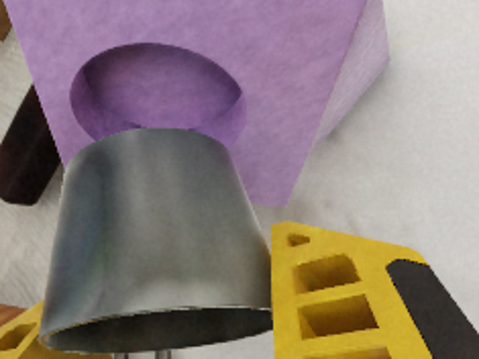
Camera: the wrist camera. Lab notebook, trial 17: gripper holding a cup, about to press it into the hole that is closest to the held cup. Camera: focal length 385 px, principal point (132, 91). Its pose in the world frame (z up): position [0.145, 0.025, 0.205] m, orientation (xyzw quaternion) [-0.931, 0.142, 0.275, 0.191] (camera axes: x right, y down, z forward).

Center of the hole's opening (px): (155, 113)
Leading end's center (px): (148, 171)
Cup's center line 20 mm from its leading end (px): (155, 235)
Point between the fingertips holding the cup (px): (179, 264)
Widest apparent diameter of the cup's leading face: 166 px
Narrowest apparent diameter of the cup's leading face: 81 px
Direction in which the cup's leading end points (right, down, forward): [-0.07, -0.76, 0.64]
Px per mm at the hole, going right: 3.0
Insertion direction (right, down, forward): [0.17, -0.70, 0.69]
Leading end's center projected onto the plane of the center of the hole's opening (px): (155, 127)
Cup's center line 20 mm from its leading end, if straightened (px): (138, 232)
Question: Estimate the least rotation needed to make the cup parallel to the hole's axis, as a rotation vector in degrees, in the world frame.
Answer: [-12, -3, -8]
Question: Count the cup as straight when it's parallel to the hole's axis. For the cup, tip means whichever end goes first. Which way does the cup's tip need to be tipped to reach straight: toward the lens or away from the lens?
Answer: Away from the lens, by 4°.
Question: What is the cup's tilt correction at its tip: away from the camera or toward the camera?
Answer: The tip needs 4° away from the camera.
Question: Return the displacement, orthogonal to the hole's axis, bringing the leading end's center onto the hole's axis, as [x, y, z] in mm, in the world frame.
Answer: [4.2, 2.4, 5.6]
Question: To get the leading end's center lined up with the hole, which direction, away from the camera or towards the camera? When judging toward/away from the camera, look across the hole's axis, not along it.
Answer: Towards
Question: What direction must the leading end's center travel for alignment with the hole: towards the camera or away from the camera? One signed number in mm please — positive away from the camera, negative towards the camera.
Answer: -7.4
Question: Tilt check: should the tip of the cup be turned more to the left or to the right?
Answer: right
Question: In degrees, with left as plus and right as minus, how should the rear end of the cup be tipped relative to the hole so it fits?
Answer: +14°
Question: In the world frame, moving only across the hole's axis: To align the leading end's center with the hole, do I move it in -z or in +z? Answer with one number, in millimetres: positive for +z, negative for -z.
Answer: 5.6
